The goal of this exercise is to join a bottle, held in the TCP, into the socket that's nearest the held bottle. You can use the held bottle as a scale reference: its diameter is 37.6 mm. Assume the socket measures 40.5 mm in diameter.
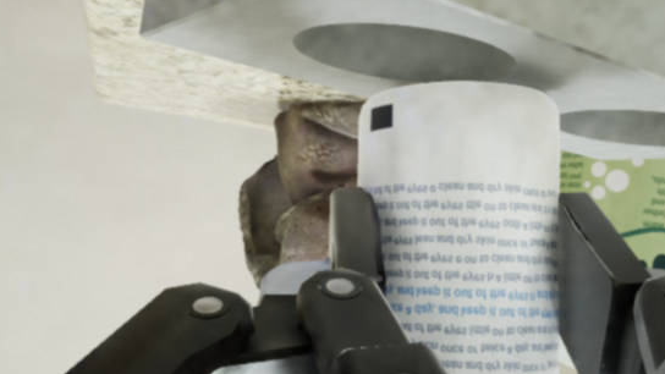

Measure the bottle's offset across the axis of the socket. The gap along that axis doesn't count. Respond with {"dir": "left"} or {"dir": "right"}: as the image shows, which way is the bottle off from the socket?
{"dir": "right"}
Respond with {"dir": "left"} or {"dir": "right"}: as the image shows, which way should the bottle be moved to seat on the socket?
{"dir": "left"}
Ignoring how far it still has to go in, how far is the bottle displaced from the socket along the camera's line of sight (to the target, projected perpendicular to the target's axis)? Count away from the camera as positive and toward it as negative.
+11.7 mm
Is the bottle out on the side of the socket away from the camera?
Yes
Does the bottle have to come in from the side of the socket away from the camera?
Yes
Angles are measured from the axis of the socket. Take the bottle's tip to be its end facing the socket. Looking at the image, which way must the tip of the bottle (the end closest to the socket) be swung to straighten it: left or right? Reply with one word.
right
